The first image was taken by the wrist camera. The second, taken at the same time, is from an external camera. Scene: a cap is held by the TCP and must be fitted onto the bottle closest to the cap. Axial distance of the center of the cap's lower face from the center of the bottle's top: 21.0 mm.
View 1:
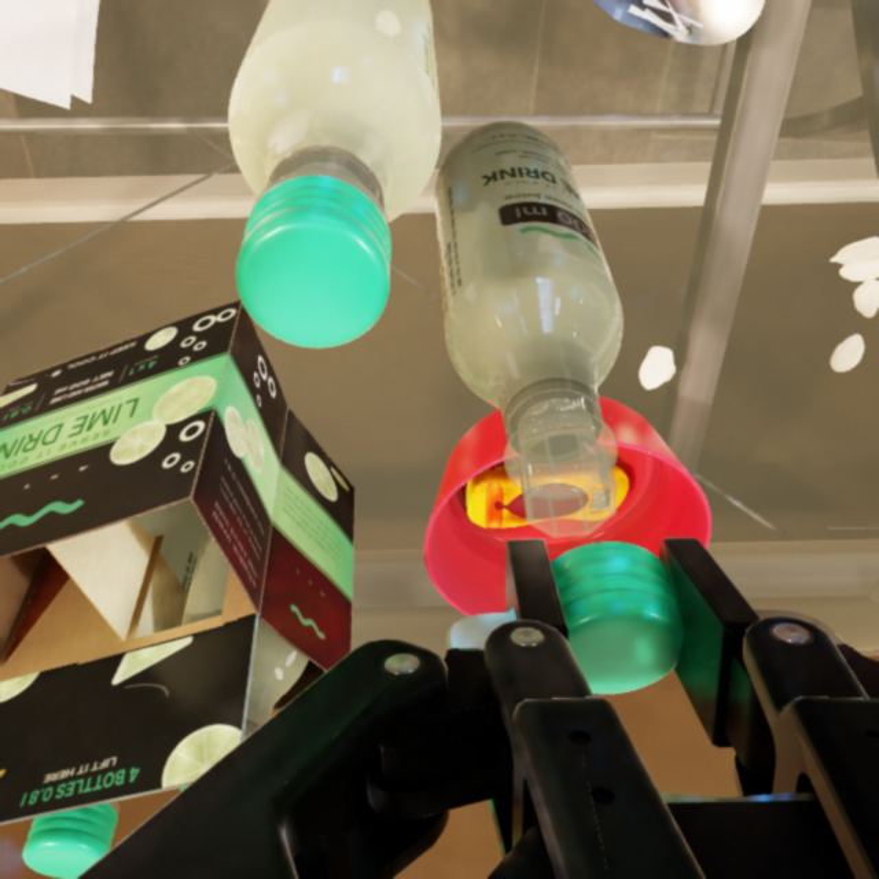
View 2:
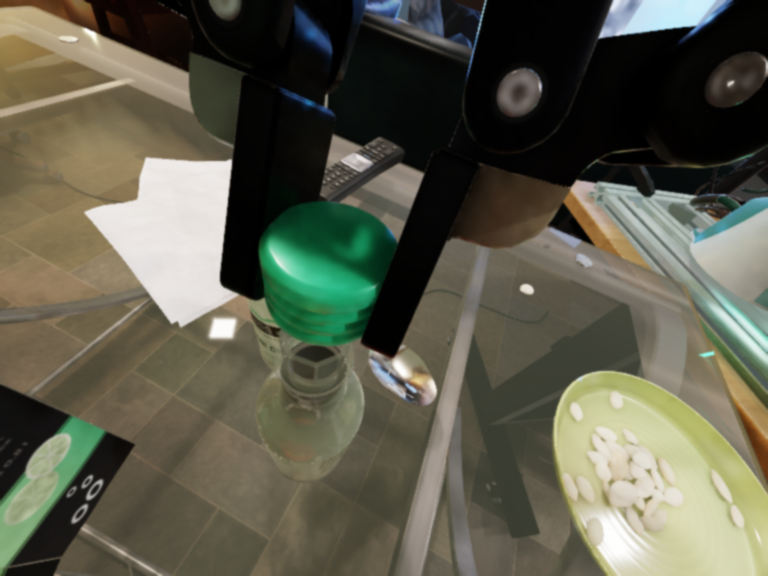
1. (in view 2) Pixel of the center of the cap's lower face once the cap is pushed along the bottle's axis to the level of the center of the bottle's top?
(323, 339)

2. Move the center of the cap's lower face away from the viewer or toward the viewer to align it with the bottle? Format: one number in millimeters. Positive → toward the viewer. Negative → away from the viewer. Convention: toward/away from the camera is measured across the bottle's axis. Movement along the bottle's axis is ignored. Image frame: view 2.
-1.9

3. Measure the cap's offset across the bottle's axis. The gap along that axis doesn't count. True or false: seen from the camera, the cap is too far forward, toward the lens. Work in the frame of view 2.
True

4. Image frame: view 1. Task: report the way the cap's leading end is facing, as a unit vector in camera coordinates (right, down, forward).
[-0.03, -0.64, 0.77]

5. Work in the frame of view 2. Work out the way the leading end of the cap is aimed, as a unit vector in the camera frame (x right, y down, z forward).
[-0.21, 0.61, 0.76]

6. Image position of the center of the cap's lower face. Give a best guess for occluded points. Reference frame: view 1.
(600, 584)

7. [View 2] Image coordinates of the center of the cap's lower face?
(328, 295)

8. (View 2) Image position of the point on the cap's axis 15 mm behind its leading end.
(333, 248)

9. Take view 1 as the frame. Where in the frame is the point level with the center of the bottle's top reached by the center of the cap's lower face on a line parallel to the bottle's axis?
(582, 508)

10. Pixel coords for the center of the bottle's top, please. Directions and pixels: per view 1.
(571, 505)

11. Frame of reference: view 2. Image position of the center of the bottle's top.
(317, 333)

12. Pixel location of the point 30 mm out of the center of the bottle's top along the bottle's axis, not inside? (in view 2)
(321, 262)

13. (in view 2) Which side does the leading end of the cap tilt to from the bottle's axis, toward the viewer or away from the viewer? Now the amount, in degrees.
toward, 1 degree

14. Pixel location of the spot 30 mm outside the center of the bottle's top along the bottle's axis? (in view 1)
(595, 619)

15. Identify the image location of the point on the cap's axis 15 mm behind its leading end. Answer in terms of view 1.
(614, 648)

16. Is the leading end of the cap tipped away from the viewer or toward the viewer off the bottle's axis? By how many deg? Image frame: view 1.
away, 1 degree
